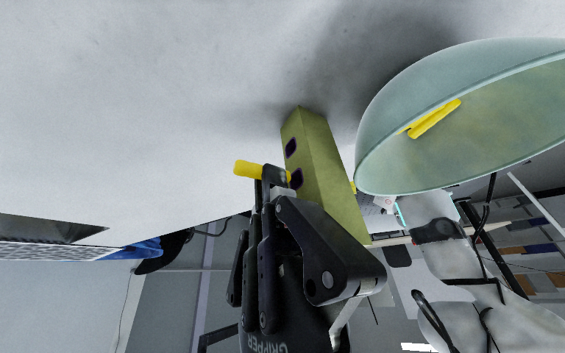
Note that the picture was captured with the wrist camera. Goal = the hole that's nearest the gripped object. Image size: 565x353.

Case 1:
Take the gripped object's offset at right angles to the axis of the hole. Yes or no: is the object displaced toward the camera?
No
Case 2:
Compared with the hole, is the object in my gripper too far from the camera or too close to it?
It's too far from the camera.
